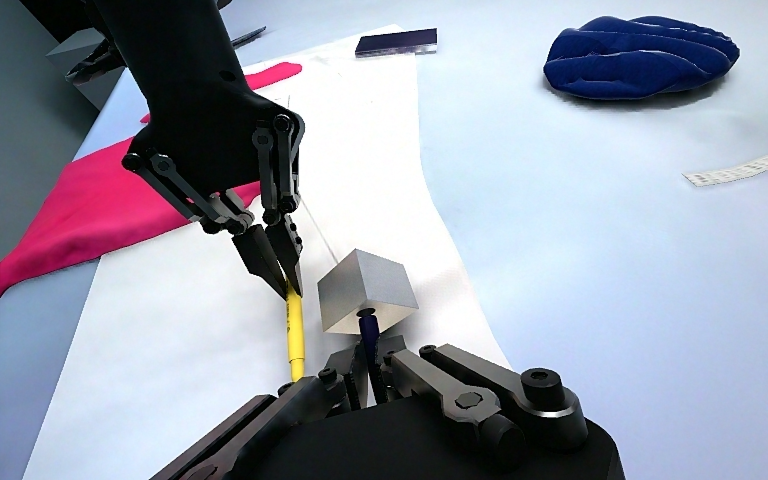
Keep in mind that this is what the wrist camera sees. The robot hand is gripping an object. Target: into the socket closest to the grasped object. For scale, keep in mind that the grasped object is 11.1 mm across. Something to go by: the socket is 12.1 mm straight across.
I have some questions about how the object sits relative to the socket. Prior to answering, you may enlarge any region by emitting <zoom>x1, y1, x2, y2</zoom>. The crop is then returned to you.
<zoom>310, 270, 440, 400</zoom>
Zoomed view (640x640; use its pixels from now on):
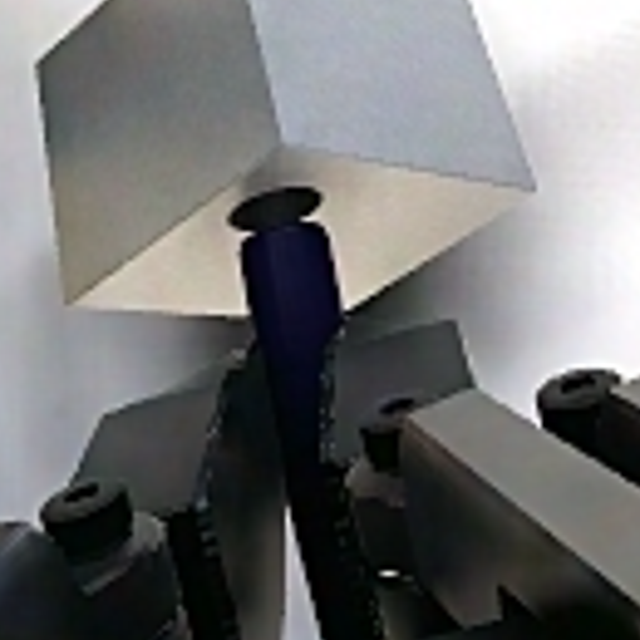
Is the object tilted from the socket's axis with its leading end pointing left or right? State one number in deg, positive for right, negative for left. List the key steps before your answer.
Leading end at (282, 235)
30 mm back along its center line: (331, 506)
If it were straight, that would be at (342, 497)
The difference has a component of 12.6 px left
At about 9.3 px/mm, that's 12.6 / 9.3 = 1.4 mm
Its rear end leans asin(1.4 / 30) = 3° that way, so its leading end points right
Final answer: 3
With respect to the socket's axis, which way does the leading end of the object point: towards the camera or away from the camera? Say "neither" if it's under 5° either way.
towards
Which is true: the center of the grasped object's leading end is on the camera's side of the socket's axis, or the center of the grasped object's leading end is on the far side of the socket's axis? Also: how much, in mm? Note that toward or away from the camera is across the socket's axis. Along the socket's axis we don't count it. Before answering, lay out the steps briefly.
Leading end at (282, 235), socket at (275, 209)
Gap along the axis ≈ 4.0 mm
Pushed straight in, it lands at (275, 205)
Its miss has a component of 4.9 px towards the camera
Scale that way ≈ 3.21 px/mm
Offset = 4.9 / 3.21 = 1.5 mm
Final answer: 1.5 mm to the camera's side
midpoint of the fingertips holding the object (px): (312, 347)
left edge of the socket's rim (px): (227, 222)
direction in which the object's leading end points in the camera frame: [-0.21, -0.85, 0.49]
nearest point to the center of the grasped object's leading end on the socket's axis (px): (282, 240)
